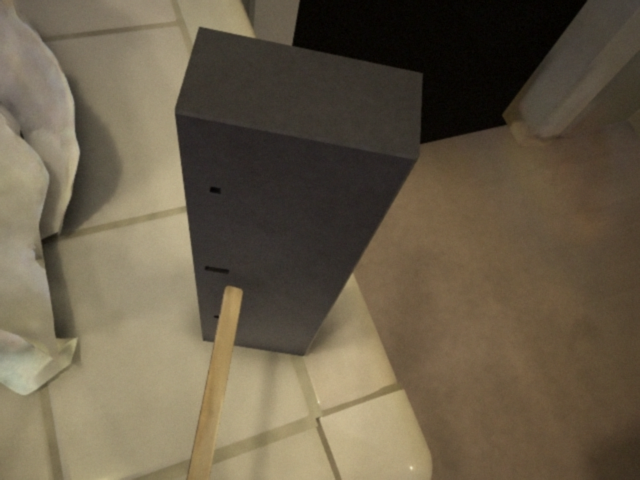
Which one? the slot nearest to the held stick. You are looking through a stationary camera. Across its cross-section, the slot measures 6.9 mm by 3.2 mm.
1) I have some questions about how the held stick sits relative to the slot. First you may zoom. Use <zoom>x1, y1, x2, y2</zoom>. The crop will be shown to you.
<zoom>150, 230, 300, 380</zoom>
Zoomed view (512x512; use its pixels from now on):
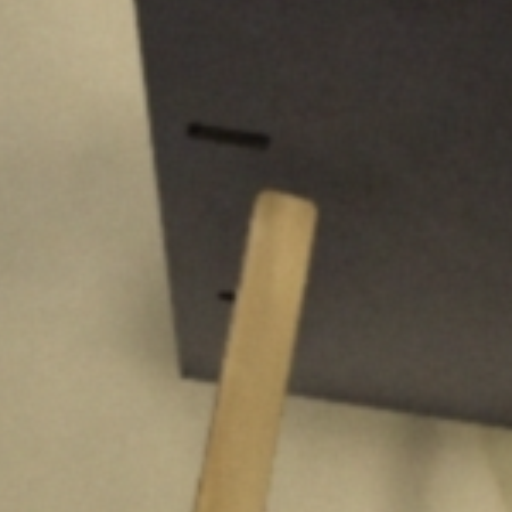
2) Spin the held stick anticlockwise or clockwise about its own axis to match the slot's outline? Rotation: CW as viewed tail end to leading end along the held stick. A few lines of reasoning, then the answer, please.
Across its leading end, its midline runs from (257, 189) to (318, 206)
Matched to the slot, that would run from (256, 192) to (319, 203)
So it's rolled about 14° clockwise
Answer: anticlockwise
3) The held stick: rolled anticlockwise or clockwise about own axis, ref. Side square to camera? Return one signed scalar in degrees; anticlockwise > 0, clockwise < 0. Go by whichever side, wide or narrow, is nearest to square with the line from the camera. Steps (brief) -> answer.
Across its leading end, its midline runs from (257, 189) to (318, 206)
Square to the camera, that would run from (256, 192) to (319, 204)
So it's rolled about 12° clockwise
Answer: -12
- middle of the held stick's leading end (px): (288, 198)
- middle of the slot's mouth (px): (228, 136)
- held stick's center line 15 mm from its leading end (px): (252, 371)
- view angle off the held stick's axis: 66 degrees
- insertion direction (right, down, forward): [0.11, -0.89, 0.44]
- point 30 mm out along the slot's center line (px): (149, 504)
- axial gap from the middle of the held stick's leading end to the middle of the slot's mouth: 3.8 mm
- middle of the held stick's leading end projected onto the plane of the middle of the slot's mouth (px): (296, 155)
